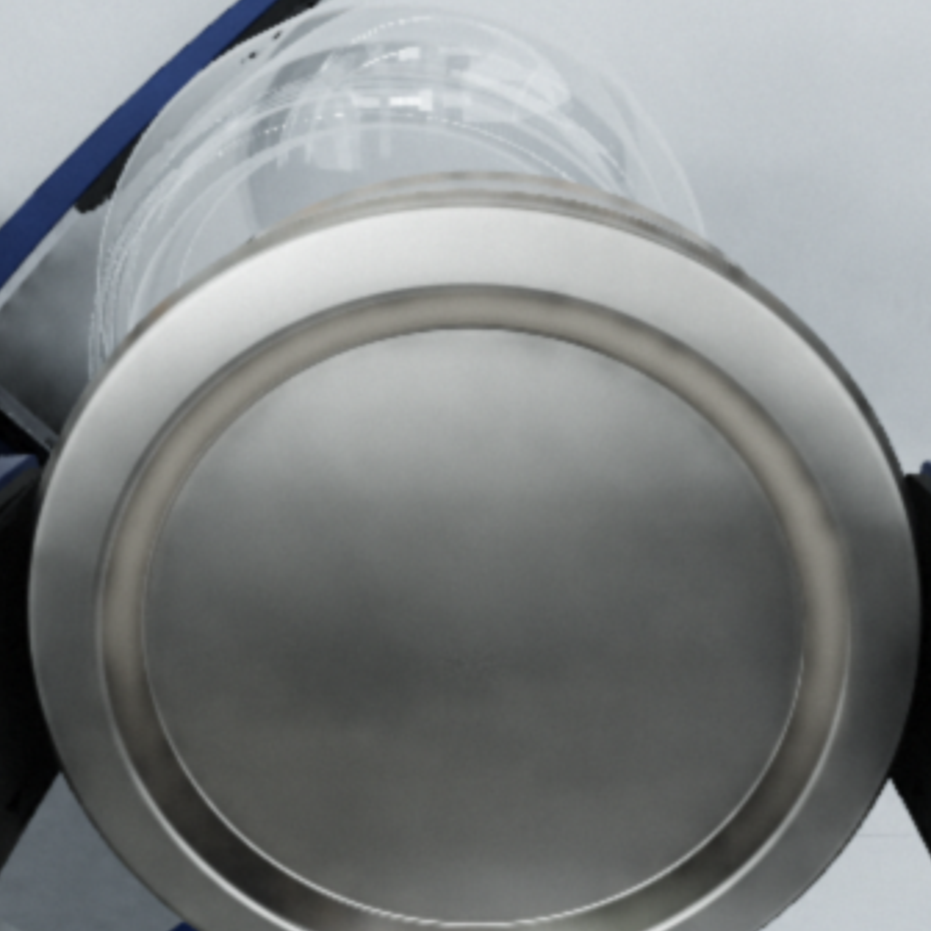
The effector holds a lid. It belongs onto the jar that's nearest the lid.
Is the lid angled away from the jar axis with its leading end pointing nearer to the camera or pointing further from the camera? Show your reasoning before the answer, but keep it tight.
If it were straight, the lid would be seen about 36° from end-on
It's seen about 22° from end-on
Its tail end leans 36 - 22 = 14° nearer to the camera, so its leading end points further from the camera
So: further
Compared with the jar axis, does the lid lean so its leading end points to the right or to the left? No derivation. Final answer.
right
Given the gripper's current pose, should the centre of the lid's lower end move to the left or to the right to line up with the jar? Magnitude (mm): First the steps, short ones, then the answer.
Leading end at (476, 583), jar at (374, 400)
Gap along the axis ≈ 16.4 mm
Pushed straight on, it lands at (481, 490)
Its miss has a component of 118.7 px to the right
Scale that way ≈ 9.85 px/mm
Offset = 118.7 / 9.85 = 12.1 mm
So: left, 12.1 mm
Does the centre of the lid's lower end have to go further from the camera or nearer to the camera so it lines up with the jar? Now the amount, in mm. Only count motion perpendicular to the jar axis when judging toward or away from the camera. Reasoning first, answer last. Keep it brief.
Leading end at (476, 583), jar at (374, 400)
Gap along the axis ≈ 16.4 mm
Pushed straight on, it lands at (481, 490)
Its miss has a component of 74.3 px further from the camera
Scale that way ≈ 8.56 px/mm
Offset = 74.3 / 8.56 = 8.7 mm
So: nearer, 8.7 mm
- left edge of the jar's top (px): (82, 369)
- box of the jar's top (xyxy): [88, 100, 683, 637]
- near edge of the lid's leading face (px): (549, 176)
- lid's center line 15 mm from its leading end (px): (471, 655)
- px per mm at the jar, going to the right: 10.0
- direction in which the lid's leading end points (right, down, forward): [0.01, -0.47, 0.88]
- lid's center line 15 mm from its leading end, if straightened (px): (470, 694)
